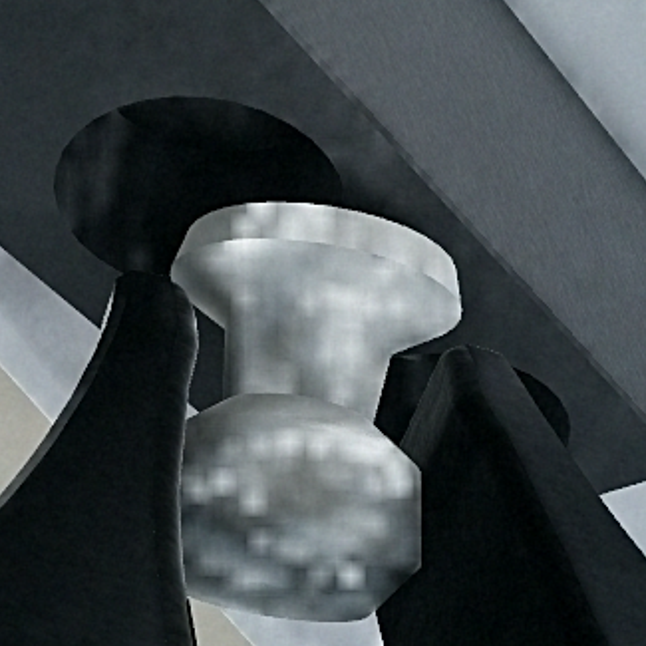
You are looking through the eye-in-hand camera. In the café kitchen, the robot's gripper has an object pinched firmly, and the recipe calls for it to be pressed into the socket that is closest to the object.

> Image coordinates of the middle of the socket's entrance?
(199, 201)
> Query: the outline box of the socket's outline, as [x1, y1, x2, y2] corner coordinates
[54, 96, 345, 293]
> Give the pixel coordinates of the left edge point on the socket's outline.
(53, 186)
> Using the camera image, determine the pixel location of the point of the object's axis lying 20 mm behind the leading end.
(290, 458)
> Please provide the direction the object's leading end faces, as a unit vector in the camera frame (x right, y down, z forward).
[0.15, -0.92, 0.37]
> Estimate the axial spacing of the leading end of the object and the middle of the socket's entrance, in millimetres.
5.0
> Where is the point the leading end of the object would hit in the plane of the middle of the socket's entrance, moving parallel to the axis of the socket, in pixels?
(323, 219)
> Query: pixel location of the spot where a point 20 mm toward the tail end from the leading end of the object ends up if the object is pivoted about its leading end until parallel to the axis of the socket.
(308, 429)
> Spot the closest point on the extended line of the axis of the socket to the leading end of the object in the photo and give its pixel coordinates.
(194, 239)
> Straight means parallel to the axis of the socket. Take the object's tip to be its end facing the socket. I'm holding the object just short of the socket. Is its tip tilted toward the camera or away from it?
Toward the camera.
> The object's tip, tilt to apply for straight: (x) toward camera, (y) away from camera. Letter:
y
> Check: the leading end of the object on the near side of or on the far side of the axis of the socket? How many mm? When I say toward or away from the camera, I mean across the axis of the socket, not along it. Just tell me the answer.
0.8 mm to the far side
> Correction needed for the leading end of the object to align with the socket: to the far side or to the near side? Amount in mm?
0.8 mm to the near side
